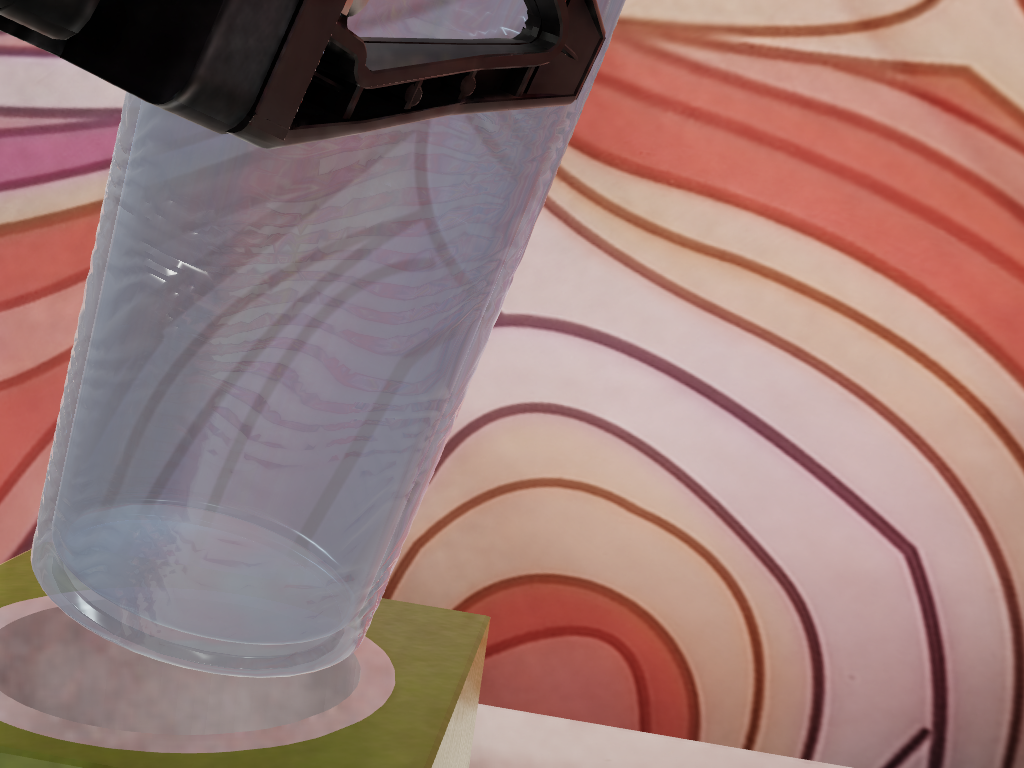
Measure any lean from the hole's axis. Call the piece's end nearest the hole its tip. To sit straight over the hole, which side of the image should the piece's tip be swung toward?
Right
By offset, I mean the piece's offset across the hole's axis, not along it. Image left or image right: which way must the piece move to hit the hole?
Image left
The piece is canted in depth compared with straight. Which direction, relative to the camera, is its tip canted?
Away from the camera
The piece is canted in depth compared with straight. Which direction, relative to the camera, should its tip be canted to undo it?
Toward the camera
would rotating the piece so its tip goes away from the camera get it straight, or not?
no
